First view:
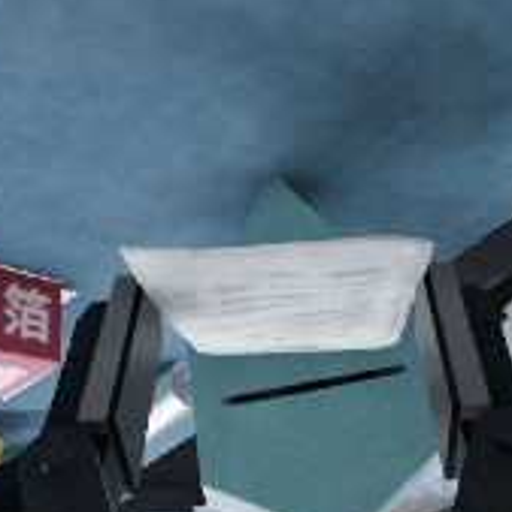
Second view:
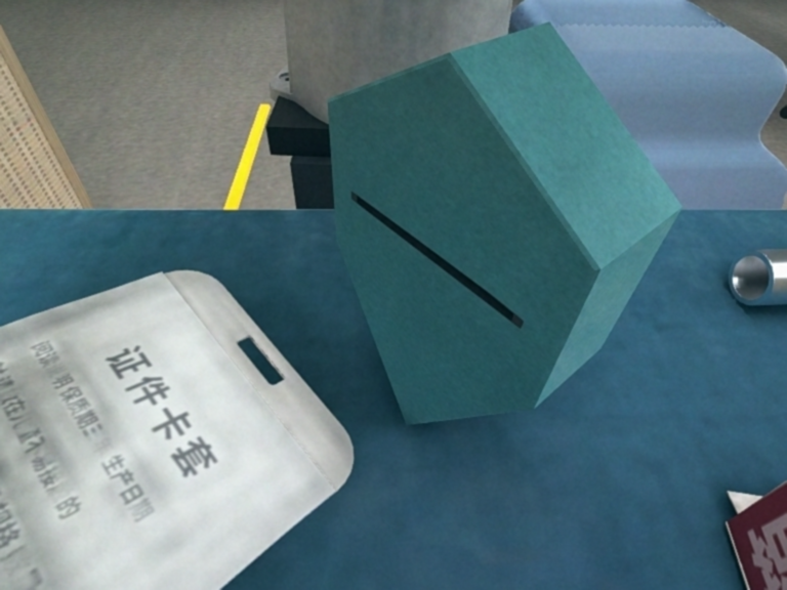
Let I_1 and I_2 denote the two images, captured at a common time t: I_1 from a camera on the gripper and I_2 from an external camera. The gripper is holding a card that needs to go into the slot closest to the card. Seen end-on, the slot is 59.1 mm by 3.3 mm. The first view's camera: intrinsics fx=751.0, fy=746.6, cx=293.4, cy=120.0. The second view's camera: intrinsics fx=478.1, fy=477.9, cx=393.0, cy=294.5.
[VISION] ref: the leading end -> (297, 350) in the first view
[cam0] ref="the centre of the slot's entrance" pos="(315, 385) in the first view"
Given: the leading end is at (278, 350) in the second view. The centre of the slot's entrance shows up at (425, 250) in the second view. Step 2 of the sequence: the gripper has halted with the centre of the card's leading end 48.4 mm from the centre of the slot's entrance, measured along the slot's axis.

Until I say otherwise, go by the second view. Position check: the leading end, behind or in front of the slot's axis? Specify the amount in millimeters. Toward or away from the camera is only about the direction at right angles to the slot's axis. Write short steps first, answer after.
The second view: leading end at (278, 350), slot at (425, 250)
The first view: leading end at (297, 350), slot at (315, 385)
Let g be the gap along the axis, d the offset away from the second view's camera, and s the offset downward in the second view
s ≈ 3.0 mm
In the second view it looks 34.9 mm out along the axis: 0.83 g + 0.56 d - 0.01 s = 34.9
In the first view it looks 9.3 mm out along the axis: 0.35 g + 0.88 d + 0.33 s = 9.3
Solving: g = 48.8 mm, d = -10.0 mm
Answer: In front, 10.0 mm
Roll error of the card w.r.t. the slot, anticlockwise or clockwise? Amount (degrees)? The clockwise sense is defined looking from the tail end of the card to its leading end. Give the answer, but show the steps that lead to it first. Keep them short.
Across its leading end, its midline runs from (212, 273) to (356, 441)
Matched to the slot, that would run from (212, 287) to (360, 429)
So it's rolled about 9° clockwise
Answer: Clockwise, 9°
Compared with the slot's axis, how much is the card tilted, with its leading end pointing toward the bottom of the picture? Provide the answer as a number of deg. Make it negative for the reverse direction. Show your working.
Leading end at (278, 350)
30 mm back along its center line: (119, 432)
If it were straight, that would be at (122, 440)
The difference has a component of 8.4 px toward the top of the picture
At about 6.14 px/mm, that's 8.4 / 6.14 = 1.4 mm
Its tail end leans asin(1.4 / 30) = 3° that way, so its leading end points toward the bottom of the picture
Answer: 3
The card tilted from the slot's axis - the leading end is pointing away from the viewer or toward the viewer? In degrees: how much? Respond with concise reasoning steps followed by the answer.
If it were straight, the card would be seen about 77° from end-on
It's seen about 65° from end-on
Its tail end leans 77 - 65 = 12° toward the viewer, so its leading end points away from the viewer
Answer: Away, 12°
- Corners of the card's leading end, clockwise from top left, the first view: (215, 351), (379, 345), (379, 348), (215, 354)
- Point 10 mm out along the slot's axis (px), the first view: (316, 374)
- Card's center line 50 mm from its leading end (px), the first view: (288, 309)
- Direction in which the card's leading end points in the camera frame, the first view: [0.05, 0.46, 0.89]
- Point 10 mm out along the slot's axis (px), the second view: (396, 266)
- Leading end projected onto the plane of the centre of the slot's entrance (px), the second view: (450, 250)
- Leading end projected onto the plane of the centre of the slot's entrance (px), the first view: (295, 406)
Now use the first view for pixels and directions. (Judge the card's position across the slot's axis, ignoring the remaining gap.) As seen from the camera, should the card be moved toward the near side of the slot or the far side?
far
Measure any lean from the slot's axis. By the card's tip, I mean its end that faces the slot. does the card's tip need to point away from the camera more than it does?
no
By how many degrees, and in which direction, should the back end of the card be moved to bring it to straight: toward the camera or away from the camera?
12°, away from the camera
